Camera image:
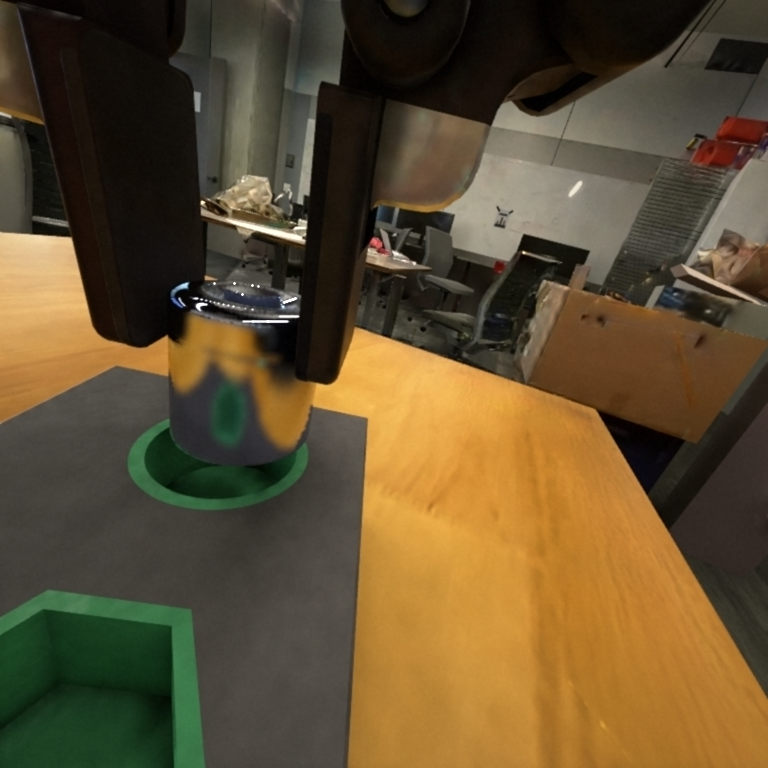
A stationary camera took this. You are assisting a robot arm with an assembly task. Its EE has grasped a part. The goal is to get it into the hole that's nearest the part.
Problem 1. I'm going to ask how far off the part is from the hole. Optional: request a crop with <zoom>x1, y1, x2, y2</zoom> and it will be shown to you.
<zoom>50, 200, 420, 570</zoom>
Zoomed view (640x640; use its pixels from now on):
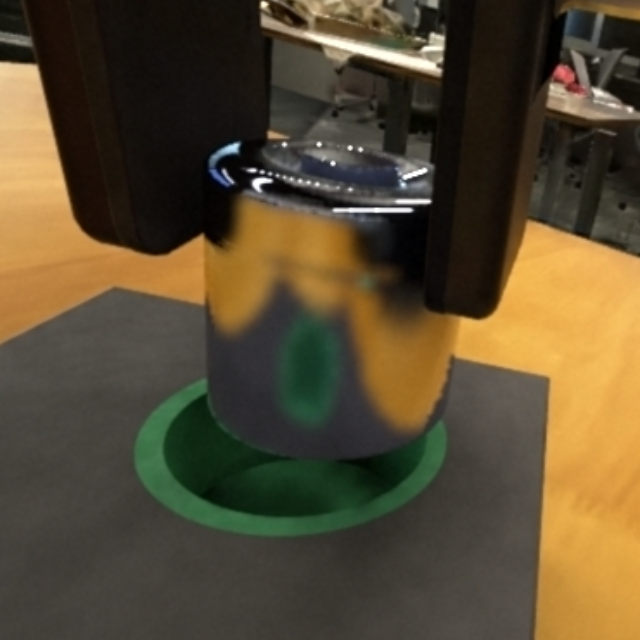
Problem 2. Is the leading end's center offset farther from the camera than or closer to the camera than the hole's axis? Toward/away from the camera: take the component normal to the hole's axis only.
closer
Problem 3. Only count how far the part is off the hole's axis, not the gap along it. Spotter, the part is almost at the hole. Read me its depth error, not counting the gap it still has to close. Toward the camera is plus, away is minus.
+3.1 mm
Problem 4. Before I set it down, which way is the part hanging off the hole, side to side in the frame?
Right
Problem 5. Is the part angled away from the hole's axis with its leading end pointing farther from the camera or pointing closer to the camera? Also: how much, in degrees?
1° closer
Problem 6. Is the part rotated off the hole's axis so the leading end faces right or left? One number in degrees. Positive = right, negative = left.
1
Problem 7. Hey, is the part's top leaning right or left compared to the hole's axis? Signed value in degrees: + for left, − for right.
1
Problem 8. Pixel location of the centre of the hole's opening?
[306, 431]
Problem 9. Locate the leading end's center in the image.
[336, 392]
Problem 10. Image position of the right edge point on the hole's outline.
[426, 431]
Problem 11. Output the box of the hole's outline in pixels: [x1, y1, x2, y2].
[163, 370, 426, 517]
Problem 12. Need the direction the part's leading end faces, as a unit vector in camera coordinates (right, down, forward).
[-0.22, 0.90, 0.38]
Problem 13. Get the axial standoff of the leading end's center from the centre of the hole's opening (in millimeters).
8.1
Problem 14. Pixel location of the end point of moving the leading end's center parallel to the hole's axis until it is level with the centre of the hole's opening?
[331, 445]
